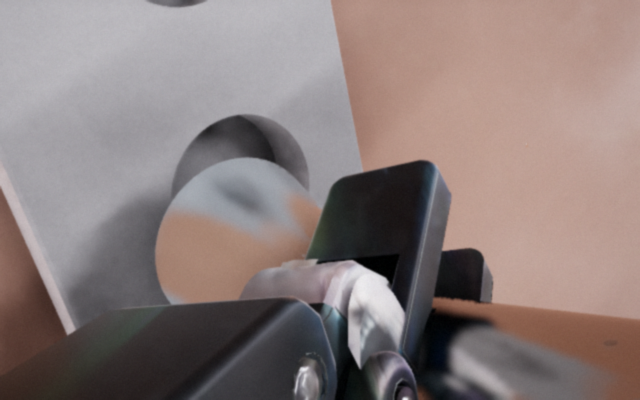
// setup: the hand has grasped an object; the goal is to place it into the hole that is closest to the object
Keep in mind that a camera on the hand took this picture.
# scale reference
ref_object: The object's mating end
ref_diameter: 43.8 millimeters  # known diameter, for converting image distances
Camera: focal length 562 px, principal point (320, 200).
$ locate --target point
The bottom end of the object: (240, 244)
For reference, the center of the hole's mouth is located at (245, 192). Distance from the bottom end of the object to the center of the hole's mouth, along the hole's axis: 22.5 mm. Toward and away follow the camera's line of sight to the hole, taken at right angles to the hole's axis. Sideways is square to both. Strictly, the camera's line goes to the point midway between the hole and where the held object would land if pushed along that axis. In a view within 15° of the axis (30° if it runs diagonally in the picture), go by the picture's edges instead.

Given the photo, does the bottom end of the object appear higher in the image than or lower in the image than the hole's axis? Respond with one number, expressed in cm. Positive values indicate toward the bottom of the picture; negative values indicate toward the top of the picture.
1.32

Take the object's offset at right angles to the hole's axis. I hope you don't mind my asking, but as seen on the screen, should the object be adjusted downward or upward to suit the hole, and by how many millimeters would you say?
Upward, 13.2 mm

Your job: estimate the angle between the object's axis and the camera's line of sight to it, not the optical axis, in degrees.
32.4

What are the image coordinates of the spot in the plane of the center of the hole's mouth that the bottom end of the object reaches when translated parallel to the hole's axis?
(202, 224)

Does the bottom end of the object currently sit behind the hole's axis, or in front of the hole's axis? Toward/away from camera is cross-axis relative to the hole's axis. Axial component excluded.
In front

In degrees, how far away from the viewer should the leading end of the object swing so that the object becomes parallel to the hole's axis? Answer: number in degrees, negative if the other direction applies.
-0.4

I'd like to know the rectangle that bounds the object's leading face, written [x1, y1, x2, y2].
[154, 157, 312, 327]

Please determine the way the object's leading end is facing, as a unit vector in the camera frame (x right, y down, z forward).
[-0.57, -0.21, 0.79]

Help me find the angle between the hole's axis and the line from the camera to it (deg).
30.9

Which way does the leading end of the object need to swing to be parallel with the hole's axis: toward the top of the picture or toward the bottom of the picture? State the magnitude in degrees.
2.0 degrees down

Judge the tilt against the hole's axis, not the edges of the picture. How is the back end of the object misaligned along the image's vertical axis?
Tilted down

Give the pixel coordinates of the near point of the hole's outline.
(178, 162)
